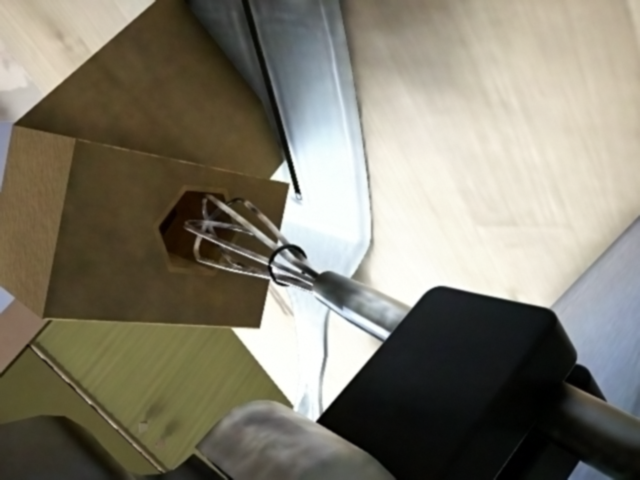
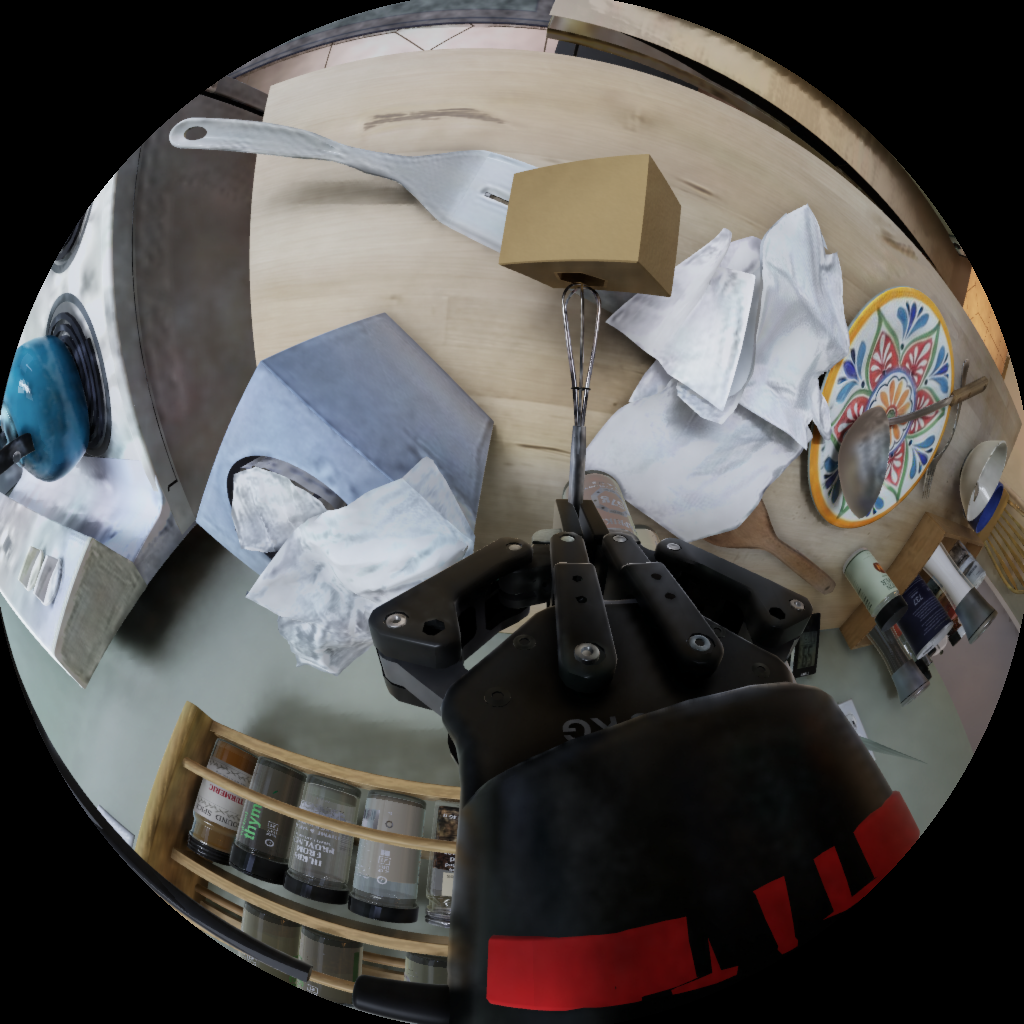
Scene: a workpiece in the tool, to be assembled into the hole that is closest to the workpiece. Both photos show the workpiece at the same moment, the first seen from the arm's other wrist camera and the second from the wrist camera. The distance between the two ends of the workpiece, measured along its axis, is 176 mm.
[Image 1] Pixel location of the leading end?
(206, 222)
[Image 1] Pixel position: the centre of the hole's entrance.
(199, 231)
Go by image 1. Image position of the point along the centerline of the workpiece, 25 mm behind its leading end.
(243, 242)
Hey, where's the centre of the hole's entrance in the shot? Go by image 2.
(581, 279)
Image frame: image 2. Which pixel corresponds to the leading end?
(581, 282)
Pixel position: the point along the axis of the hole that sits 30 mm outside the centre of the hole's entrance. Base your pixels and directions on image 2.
(571, 344)
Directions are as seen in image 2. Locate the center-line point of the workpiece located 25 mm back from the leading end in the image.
(581, 335)
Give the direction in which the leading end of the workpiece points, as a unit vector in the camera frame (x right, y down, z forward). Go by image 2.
[0.02, -0.96, -0.27]
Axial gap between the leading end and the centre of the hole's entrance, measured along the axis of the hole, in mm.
0.6 mm
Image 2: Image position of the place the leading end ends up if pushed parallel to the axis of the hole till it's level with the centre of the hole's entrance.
(581, 281)
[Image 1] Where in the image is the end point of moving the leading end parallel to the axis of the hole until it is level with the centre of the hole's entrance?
(205, 222)
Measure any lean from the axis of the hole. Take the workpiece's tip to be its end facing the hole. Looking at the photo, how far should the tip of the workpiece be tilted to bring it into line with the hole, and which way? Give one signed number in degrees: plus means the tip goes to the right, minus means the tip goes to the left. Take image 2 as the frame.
8°
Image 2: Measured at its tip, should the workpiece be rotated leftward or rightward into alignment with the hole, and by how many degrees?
Rightward, 8°
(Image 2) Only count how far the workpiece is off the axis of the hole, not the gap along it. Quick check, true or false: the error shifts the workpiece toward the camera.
False
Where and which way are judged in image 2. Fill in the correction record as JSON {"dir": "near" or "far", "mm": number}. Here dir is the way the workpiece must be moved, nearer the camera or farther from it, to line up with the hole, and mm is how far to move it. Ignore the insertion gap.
{"dir": "near", "mm": 2.8}
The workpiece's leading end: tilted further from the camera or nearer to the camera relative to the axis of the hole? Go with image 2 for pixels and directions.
further
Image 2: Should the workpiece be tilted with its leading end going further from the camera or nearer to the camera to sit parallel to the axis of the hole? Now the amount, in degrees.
7° nearer
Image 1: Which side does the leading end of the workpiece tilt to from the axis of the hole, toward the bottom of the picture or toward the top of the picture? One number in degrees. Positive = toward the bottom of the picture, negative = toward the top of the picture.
-4
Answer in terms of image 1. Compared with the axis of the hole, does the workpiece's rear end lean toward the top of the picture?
no
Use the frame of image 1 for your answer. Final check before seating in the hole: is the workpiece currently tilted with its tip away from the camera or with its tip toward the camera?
It is tilted with its tip 10° away from the camera.
